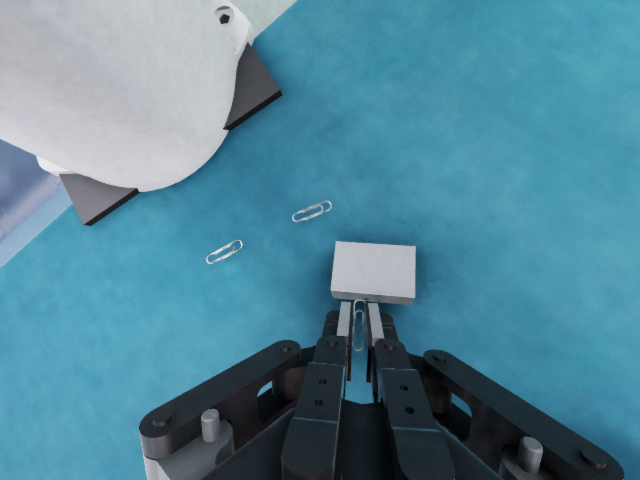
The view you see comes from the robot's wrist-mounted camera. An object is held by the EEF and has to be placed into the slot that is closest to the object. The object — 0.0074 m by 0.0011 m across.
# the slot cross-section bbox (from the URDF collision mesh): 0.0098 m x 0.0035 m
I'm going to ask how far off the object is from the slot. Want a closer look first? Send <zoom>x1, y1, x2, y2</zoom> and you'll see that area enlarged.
<zoom>310, 280, 410, 380</zoom>
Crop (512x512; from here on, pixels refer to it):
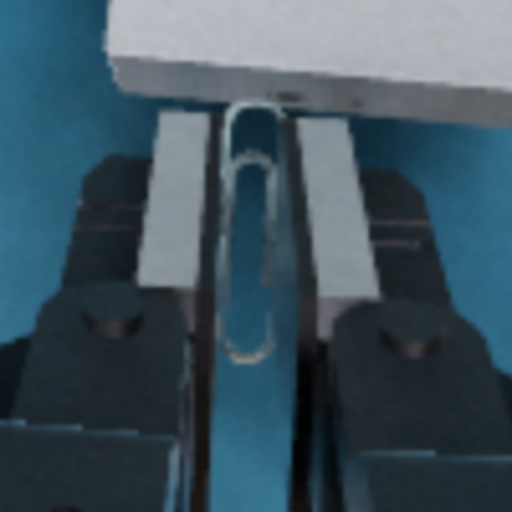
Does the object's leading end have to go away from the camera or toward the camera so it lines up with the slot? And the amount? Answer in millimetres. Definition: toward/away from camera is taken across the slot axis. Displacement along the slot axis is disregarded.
Unclear from this view: somewhere between 2.0 mm toward and 9.0 mm away. A closer look or another angle would help.
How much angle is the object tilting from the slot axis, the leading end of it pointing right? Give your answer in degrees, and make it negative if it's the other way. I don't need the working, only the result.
0
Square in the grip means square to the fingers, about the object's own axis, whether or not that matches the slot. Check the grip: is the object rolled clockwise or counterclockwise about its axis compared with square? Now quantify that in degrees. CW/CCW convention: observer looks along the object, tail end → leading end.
Unclear from this view: somewhere between 30° clockwise and 6° counterclockwise. A closer look or another angle would help.
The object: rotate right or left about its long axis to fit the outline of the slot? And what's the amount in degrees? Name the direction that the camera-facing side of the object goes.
Hard to tell from this view: somewhere between 16° left and 20° right. I'd look again from closer, or from another side.
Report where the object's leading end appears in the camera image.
(257, 97)
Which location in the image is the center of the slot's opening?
(315, 99)
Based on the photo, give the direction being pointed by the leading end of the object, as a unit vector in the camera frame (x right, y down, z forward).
[0.11, -0.94, 0.33]
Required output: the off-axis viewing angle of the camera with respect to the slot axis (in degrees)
77°
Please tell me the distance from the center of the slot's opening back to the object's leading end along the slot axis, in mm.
1.4 mm
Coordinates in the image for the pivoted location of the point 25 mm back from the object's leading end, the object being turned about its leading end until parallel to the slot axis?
(240, 332)
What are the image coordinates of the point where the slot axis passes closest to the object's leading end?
(314, 112)
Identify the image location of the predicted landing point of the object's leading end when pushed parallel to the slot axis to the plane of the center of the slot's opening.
(258, 84)
